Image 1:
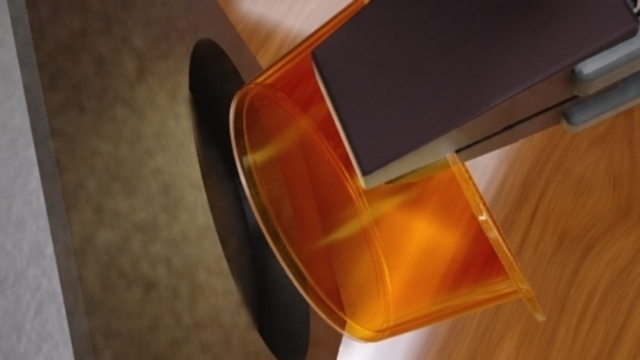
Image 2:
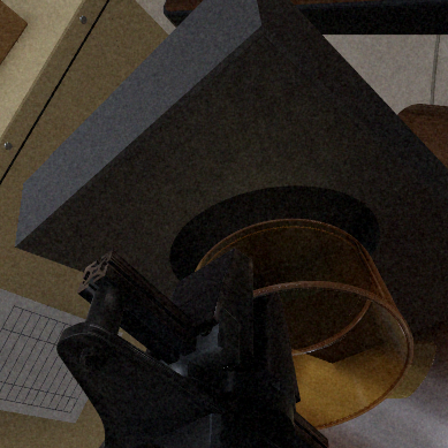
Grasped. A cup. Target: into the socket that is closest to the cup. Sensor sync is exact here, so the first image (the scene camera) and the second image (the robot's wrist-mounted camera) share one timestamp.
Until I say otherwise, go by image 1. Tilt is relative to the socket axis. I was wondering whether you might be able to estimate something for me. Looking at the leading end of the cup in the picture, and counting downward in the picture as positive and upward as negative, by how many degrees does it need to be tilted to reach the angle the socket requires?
-12°
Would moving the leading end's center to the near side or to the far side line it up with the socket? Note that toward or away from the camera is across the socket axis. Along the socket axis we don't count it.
near side
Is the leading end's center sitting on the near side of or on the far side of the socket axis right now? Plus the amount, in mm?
far side, 8.3 mm
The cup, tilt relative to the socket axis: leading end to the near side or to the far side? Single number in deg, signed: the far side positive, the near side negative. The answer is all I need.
13
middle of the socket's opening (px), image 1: [262, 199]
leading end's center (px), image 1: [318, 207]
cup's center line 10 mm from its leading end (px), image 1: [348, 191]
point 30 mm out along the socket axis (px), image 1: [370, 168]
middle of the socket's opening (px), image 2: [274, 254]
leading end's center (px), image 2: [282, 293]
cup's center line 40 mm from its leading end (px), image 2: [295, 369]
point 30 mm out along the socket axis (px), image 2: [285, 319]
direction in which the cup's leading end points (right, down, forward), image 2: [-0.05, -0.66, 0.75]
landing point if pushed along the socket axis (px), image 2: [277, 267]
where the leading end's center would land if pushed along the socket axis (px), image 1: [274, 219]
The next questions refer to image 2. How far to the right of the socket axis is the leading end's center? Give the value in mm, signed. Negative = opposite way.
0.5
